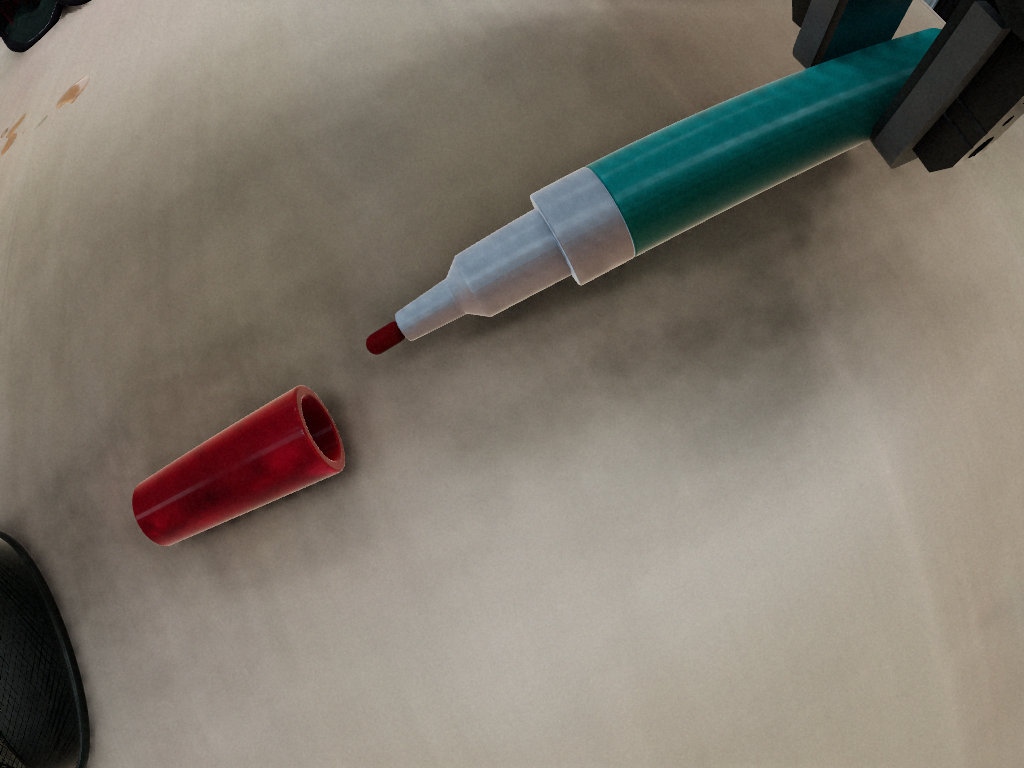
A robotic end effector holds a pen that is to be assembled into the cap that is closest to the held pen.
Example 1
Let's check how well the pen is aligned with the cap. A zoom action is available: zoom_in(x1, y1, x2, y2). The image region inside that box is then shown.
zoom_in(170, 90, 590, 510)
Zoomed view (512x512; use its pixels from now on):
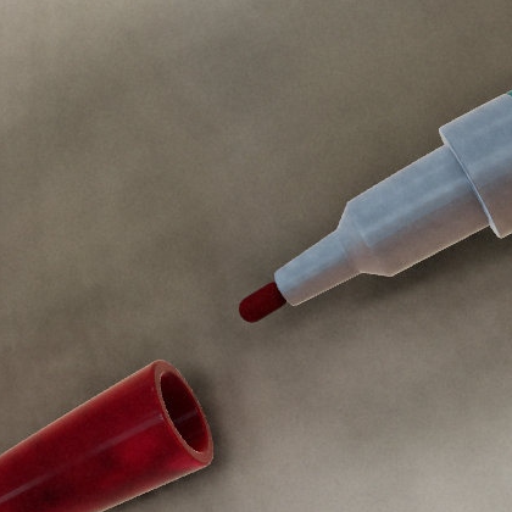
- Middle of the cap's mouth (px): (184, 411)
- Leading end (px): (242, 315)
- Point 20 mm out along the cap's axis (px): (307, 351)
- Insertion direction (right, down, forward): [-0.90, 0.43, -0.05]
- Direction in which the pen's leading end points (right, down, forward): [-0.87, 0.47, 0.16]
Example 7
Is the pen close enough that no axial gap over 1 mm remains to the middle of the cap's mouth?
No
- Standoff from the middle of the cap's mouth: 14 mm
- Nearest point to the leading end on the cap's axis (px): (272, 368)
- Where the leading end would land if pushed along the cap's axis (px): (152, 361)
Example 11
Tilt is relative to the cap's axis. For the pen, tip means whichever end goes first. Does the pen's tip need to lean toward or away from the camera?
It needs to lean toward the camera.
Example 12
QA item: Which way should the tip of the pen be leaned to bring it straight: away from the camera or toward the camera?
The tip should be leaned 11° toward the camera.
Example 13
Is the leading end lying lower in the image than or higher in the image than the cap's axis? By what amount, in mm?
8 mm higher
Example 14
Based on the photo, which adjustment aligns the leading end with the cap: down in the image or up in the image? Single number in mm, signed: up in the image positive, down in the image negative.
-8
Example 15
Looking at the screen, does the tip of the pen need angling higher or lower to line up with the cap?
Higher
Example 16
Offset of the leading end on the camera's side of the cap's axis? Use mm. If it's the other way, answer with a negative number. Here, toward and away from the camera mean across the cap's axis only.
3
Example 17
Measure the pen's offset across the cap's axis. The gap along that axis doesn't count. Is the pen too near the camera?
Yes
